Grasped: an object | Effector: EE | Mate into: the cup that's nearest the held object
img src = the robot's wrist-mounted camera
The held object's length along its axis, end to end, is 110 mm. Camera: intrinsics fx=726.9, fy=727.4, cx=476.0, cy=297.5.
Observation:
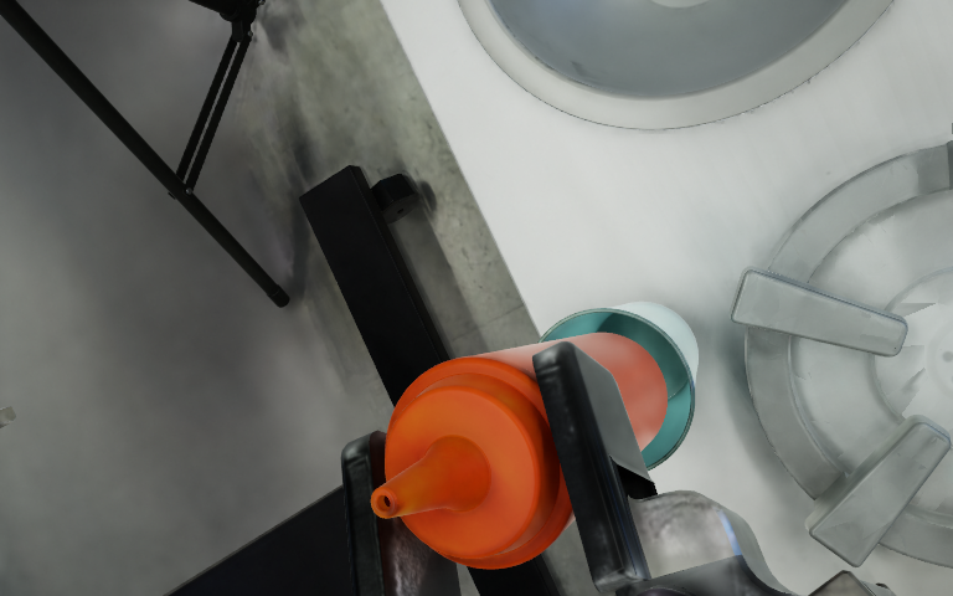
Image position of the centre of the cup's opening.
(605, 393)
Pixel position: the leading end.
(604, 395)
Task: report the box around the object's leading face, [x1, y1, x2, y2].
[544, 332, 668, 458]
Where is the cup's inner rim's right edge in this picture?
(691, 400)
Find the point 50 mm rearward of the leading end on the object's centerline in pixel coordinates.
(543, 427)
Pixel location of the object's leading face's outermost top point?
(606, 332)
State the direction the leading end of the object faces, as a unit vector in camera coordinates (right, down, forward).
[0.41, -0.01, 0.91]
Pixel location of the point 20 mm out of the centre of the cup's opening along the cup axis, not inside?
(589, 410)
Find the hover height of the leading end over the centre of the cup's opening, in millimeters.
3 mm
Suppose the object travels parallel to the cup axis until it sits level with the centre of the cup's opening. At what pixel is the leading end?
(606, 392)
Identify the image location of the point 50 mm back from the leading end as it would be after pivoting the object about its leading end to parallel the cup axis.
(556, 446)
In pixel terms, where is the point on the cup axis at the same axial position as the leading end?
(603, 396)
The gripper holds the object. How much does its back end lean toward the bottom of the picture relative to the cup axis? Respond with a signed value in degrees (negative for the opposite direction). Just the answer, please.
-4
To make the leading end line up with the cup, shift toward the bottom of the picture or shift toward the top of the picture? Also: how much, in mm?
0 mm
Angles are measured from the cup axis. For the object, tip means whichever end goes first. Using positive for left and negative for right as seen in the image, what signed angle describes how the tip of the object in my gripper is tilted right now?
-3°
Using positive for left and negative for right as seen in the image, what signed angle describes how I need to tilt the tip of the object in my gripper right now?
3°
